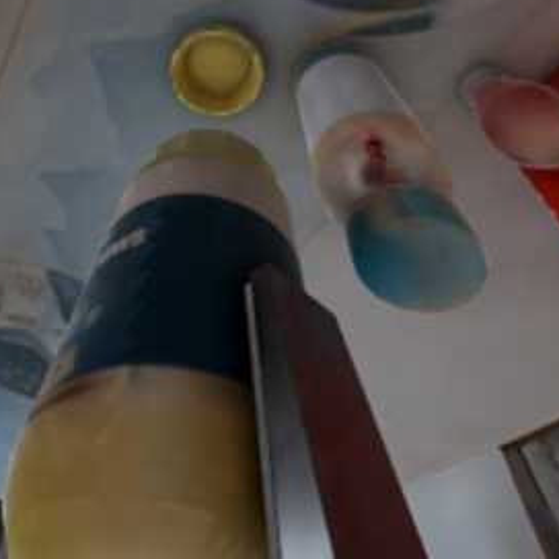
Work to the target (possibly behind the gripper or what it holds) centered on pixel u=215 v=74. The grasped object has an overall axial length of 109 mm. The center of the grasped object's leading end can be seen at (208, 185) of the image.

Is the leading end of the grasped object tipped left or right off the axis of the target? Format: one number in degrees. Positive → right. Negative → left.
-0.9
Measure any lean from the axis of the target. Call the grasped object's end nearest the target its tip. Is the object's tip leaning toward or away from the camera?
It's leaning away from the camera.
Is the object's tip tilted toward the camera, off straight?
No.
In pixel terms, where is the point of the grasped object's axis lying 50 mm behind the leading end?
(196, 292)
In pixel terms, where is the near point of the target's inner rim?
(221, 34)
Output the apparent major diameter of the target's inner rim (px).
86 px
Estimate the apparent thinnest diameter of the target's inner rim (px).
77 px
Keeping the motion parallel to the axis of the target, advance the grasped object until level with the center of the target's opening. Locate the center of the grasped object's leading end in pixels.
(224, 75)
